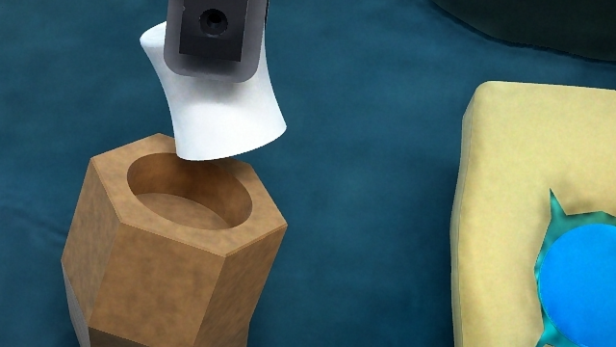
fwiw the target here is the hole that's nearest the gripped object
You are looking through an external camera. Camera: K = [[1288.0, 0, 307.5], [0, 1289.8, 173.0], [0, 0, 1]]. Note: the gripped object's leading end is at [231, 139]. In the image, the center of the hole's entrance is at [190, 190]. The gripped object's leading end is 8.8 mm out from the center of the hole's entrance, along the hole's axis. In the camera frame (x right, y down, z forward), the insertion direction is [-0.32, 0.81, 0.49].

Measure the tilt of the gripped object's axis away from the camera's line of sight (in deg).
74
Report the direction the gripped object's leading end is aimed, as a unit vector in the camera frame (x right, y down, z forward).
[0.22, 0.92, 0.31]
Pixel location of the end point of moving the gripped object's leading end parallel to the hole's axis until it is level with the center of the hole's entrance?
[221, 167]
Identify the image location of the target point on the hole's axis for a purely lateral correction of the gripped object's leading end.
[200, 160]
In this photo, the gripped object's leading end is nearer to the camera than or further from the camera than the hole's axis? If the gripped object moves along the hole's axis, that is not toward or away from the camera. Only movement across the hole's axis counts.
Further
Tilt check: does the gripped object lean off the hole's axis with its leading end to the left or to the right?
Right
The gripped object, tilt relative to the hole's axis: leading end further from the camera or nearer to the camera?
Nearer
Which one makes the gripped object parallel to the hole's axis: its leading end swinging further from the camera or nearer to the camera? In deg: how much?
10° further
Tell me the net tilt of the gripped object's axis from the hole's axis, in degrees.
34
